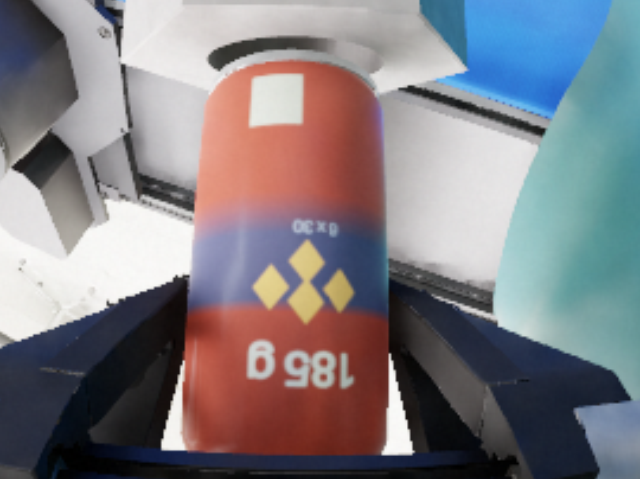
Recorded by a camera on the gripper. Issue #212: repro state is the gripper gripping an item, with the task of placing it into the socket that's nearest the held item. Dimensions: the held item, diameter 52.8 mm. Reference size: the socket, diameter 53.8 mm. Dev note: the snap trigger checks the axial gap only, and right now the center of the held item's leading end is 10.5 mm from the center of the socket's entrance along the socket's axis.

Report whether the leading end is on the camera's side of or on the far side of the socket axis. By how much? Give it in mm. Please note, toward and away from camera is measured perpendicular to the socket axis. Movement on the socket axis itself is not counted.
Can't tell exactly from this view: somewhere between 2.0 mm to the camera's side and 10.0 mm to the far side. I'd look again from closer, or from another side.
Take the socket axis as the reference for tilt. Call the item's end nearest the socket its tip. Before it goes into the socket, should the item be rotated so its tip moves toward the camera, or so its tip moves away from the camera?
It should be rotated so its tip moves toward the camera.
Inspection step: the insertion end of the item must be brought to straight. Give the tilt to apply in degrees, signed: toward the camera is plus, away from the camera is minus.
18°
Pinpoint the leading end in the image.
[293, 97]
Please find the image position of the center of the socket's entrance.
[295, 63]
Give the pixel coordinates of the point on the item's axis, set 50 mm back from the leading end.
[289, 259]
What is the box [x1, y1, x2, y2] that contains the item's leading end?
[210, 49, 378, 134]
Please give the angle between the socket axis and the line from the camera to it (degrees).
74°
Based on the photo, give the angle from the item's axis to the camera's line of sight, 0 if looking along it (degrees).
60°
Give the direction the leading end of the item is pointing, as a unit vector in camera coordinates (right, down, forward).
[0.03, -0.94, 0.33]
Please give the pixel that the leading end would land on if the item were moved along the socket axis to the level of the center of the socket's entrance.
[294, 63]
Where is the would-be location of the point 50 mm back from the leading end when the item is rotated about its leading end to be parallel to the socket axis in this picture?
[290, 263]
